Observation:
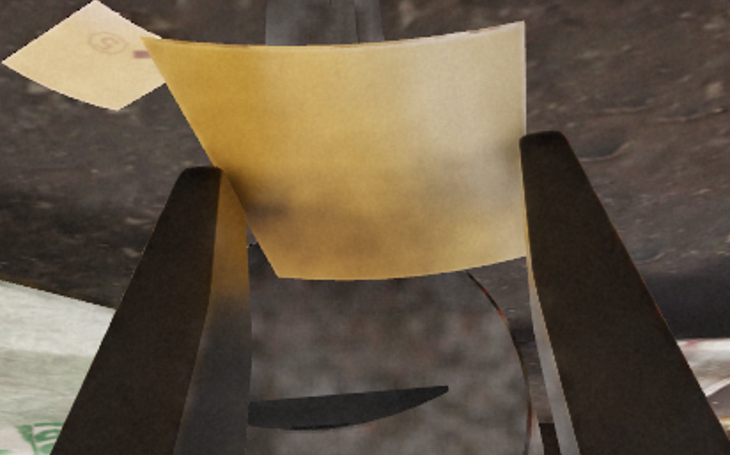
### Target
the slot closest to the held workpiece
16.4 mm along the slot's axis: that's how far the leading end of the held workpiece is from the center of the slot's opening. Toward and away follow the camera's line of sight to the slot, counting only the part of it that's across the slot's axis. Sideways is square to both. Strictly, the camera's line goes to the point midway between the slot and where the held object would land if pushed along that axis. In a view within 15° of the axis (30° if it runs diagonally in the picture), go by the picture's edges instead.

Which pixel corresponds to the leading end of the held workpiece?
[402, 272]
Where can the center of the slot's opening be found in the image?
[321, 412]
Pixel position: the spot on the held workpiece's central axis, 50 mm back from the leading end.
[298, 25]
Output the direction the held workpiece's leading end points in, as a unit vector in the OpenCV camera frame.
[0.24, 0.37, 0.90]
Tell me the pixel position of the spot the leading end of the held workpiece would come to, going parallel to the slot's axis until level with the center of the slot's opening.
[422, 319]
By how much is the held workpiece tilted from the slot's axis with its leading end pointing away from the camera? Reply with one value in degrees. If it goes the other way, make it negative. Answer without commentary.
-1
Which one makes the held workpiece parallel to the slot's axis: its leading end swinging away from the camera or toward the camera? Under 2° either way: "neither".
neither
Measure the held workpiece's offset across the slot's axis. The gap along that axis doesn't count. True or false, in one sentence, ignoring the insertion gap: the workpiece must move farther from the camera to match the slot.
False, it must not move farther from the camera.
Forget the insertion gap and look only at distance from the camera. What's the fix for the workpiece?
Move it toward the camera.
